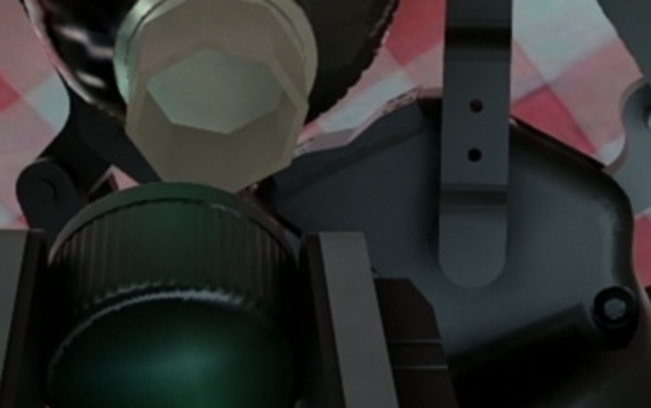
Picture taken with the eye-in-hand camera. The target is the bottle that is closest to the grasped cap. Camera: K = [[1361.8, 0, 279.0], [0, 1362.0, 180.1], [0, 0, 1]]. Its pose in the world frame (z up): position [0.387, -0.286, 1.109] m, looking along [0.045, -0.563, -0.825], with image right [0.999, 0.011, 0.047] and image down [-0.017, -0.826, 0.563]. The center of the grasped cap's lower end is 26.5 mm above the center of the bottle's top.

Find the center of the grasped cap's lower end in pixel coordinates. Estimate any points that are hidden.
[172, 279]

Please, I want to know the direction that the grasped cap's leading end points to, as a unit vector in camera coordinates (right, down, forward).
[-0.06, -0.61, 0.79]

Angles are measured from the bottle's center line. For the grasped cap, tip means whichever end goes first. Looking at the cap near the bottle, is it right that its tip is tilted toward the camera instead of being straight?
Yes

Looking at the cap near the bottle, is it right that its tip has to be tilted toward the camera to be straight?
No

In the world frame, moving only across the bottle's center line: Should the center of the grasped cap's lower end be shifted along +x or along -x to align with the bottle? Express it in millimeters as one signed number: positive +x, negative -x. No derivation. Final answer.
5.5

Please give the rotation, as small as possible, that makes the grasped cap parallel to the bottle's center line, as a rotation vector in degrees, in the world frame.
[-3, -1, 0]

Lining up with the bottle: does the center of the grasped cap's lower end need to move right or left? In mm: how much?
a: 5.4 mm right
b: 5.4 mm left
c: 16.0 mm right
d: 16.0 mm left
a

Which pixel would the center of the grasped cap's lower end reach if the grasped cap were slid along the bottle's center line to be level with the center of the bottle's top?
[176, 156]

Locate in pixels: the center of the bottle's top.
[216, 119]

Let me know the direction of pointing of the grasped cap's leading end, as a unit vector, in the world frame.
[-0.01, 0.05, -1.00]

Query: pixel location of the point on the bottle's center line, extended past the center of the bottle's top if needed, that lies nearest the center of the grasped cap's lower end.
[218, 239]

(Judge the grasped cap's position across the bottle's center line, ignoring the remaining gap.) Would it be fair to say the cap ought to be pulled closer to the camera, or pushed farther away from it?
pulled

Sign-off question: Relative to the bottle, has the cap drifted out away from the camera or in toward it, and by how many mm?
Out away from the camera, 6.0 mm

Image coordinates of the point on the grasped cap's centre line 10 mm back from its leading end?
[172, 337]
